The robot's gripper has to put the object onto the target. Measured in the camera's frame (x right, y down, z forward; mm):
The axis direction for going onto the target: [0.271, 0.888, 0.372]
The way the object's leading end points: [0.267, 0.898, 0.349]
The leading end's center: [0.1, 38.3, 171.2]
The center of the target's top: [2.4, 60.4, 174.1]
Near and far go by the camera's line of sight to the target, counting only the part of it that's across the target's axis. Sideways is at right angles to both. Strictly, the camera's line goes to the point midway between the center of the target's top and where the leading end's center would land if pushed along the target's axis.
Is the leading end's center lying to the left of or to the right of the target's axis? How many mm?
Right, 4.7 mm
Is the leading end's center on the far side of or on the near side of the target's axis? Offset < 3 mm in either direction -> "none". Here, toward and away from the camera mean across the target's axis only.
Far side
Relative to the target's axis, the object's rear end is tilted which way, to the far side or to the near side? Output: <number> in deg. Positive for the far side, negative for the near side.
1
